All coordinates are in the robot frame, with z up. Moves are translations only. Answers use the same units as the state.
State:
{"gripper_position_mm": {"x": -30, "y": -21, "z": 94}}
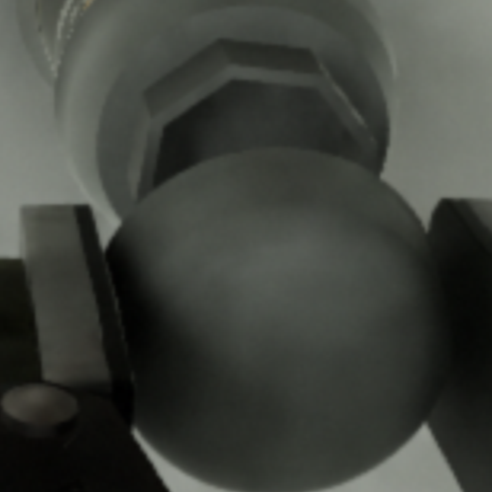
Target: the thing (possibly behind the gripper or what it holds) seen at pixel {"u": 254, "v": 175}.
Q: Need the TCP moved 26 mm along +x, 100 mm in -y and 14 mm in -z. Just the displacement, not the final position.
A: {"x": 26, "y": -100, "z": -14}
